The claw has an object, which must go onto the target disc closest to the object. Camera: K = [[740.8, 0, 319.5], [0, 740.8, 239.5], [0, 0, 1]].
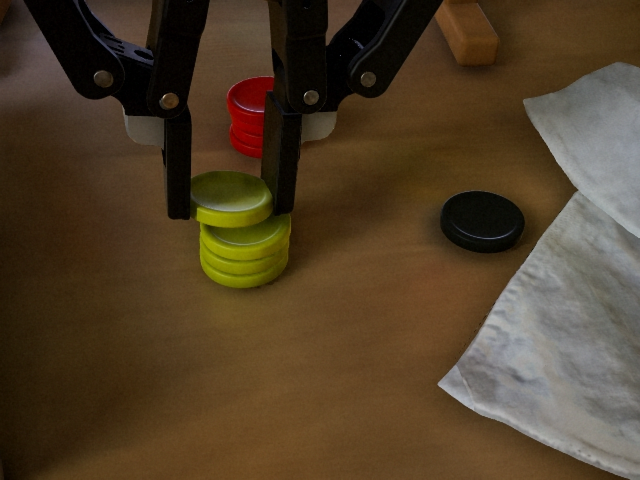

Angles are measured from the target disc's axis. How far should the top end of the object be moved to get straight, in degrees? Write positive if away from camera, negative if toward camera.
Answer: -9°
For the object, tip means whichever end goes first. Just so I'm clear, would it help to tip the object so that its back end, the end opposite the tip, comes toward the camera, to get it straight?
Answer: Yes
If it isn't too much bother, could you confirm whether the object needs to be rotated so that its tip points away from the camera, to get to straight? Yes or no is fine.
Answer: Yes
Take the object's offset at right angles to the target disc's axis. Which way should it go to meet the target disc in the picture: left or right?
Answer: Right
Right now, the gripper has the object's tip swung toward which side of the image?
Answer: Left
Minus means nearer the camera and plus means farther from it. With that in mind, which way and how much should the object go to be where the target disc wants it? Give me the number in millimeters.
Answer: -1.3 mm
